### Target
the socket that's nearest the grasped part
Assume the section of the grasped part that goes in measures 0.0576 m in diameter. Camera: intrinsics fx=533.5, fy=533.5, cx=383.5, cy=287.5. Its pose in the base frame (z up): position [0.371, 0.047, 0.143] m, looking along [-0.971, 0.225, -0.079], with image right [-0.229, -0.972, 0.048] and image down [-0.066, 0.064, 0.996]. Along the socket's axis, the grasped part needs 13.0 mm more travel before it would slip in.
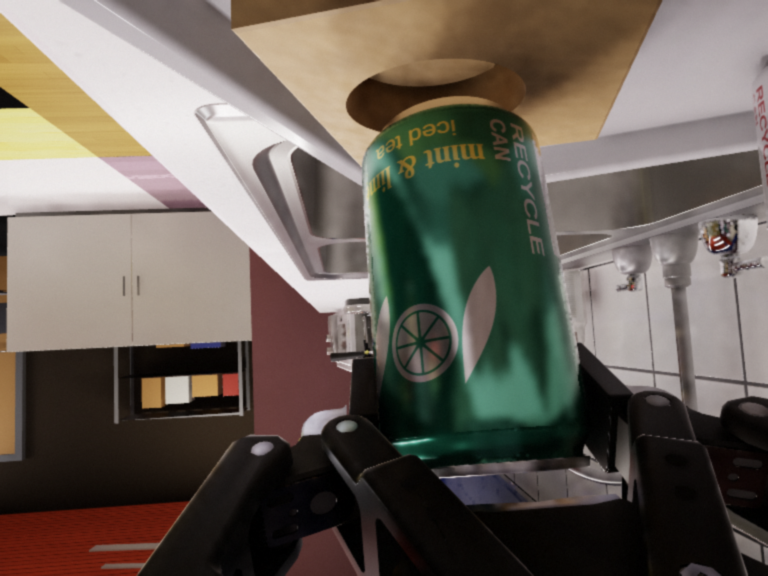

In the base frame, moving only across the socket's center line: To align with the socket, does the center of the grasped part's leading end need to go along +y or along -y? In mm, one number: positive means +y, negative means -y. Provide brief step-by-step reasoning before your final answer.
Move right ≈ -3.0 mm, along [-0.10, -0.99, 0.00]
Move farther from the camera ≈ -0.1 mm, along [-0.99, 0.10, 0.00]
y: -3.0 × -0.99 + -0.1 × 0.1 = 3.0 mm
=> 3.0

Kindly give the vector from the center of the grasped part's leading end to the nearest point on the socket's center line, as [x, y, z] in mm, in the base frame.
[0.4, 3.0, 0.0]

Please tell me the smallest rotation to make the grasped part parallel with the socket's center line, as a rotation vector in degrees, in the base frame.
[-5, -13, 0]

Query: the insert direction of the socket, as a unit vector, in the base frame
[0.00, 0.00, -1.00]

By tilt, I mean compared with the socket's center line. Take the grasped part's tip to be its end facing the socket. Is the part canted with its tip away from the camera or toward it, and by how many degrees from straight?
Tip away from the camera, 14°

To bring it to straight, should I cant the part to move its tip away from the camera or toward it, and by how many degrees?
Tip toward the camera, 14°

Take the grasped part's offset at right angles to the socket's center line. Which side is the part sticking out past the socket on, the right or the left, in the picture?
right

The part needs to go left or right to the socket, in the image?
Left

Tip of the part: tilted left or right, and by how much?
Left by 3°

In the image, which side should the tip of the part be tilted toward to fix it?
Right
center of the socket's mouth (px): (434, 103)
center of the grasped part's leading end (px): (445, 140)
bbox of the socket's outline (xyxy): [346, 58, 525, 135]
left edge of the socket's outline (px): (347, 112)
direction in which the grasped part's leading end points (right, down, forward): [-0.07, -0.95, 0.32]
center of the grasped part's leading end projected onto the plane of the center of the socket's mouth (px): (443, 103)
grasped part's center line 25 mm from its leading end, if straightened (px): (450, 214)
